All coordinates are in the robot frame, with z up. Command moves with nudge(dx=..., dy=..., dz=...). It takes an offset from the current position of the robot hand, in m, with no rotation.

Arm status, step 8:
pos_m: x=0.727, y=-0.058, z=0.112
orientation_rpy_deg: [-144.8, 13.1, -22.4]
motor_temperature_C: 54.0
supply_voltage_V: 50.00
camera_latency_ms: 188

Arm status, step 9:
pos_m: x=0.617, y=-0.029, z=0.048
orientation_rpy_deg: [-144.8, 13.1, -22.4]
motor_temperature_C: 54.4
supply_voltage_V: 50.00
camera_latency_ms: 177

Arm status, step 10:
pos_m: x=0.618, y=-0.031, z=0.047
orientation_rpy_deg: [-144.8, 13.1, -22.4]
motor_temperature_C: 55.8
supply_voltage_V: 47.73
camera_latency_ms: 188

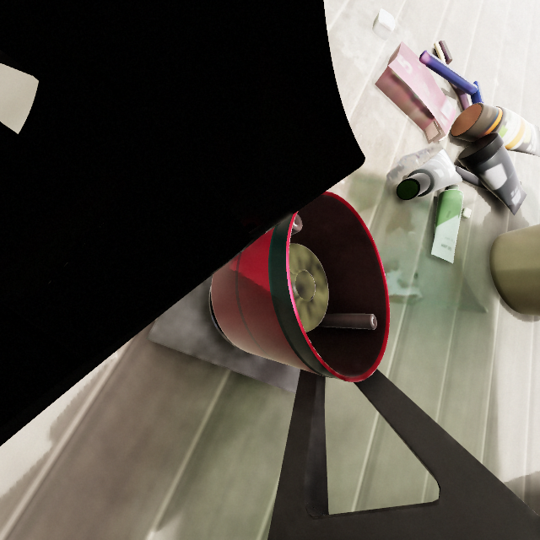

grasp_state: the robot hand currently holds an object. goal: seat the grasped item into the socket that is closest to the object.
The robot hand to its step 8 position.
nudge(dx=0.109, dy=-0.027, dz=0.065)
